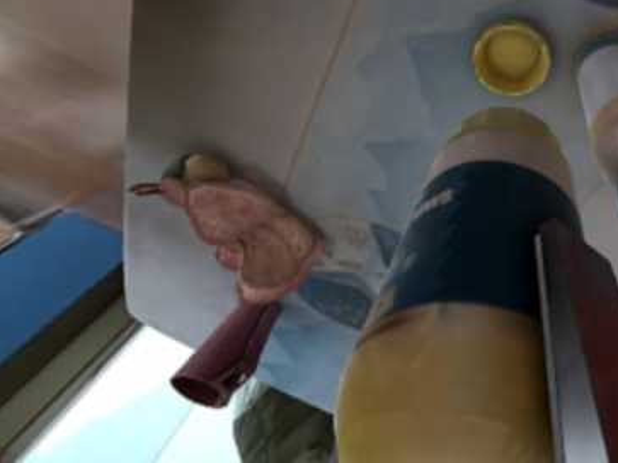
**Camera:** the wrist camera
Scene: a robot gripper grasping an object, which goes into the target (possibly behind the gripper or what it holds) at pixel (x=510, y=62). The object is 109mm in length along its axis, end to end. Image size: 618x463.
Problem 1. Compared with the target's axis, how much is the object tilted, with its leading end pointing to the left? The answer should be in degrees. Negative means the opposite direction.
1
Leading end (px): (504, 153)
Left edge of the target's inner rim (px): (475, 56)
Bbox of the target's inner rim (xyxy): [475, 28, 546, 92]
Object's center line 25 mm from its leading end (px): (500, 190)
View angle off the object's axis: 37°

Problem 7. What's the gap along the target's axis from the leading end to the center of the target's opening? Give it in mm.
Hard to tell at this size: probably 100 to 127 mm. A closer look would help.
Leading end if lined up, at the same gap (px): (493, 152)
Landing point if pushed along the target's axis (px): (517, 62)
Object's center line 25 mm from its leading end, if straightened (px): (499, 193)
